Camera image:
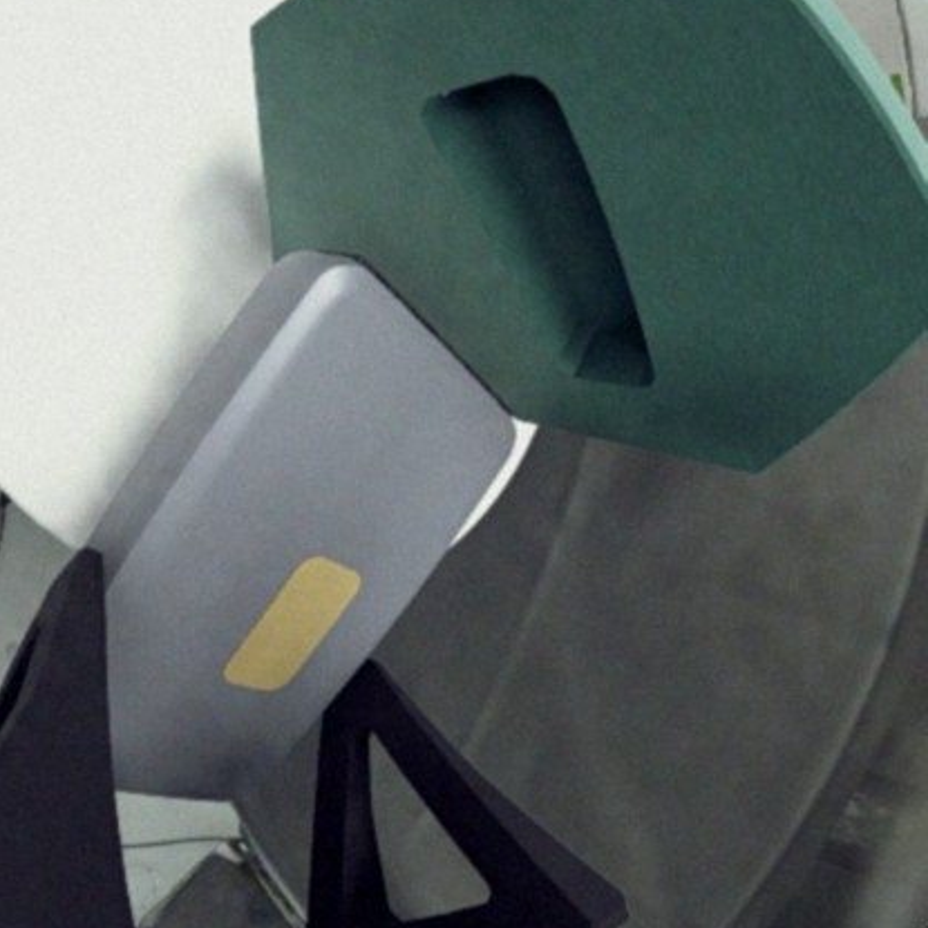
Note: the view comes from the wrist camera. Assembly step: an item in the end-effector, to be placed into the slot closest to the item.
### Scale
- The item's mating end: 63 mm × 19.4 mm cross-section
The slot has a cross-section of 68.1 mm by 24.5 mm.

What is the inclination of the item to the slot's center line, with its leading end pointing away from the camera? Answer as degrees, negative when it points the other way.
-13.7
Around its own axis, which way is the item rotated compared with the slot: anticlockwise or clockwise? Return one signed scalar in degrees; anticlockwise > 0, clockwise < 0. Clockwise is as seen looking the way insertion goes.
1.2
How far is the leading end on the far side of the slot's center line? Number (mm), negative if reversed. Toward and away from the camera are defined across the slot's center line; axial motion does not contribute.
20
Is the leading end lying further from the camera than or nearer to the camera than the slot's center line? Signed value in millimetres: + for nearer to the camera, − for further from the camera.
-20
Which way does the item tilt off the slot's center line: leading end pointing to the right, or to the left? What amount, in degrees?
Right, 1.2°
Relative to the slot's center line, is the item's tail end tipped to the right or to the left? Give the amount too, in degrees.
Left, 1.2°
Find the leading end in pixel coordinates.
(429,337)
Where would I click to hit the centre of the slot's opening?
(557,259)
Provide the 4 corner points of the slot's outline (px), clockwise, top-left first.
(409,103), (541,66), (658,391), (558,375)
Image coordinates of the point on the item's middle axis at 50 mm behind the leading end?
(279,552)
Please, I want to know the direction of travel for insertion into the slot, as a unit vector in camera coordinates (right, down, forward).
[0.55, -0.78, 0.30]
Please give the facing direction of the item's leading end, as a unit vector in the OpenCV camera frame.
[0.57, -0.82, 0.07]
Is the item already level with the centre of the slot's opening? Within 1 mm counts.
No
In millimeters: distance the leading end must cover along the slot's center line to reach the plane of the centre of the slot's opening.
16 mm
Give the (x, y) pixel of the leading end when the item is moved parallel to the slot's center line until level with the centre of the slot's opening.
(468,279)
